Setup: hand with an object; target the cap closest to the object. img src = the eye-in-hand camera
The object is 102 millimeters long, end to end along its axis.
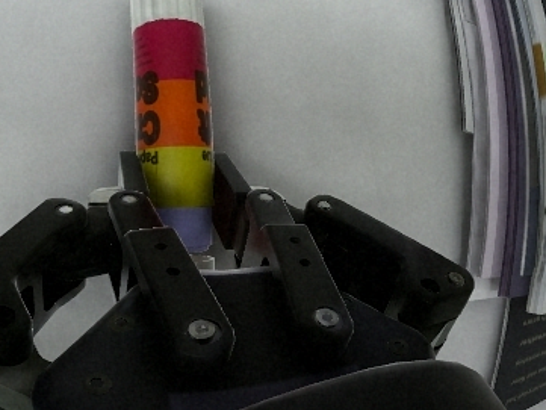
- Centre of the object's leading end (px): [175, 250]
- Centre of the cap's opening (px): [176, 258]
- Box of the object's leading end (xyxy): [143, 247, 208, 254]
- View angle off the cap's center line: 84°
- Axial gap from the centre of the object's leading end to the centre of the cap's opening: 3.3 mm
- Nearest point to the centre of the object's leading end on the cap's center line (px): [176, 250]

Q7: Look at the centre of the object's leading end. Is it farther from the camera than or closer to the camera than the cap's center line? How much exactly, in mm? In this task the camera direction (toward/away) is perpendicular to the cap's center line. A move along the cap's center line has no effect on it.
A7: Unclear from this view: somewhere between 11.0 mm closer and 10.0 mm farther. A closer look or another angle would help.

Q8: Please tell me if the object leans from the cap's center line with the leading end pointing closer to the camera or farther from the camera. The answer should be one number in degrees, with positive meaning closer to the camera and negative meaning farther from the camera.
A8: 0
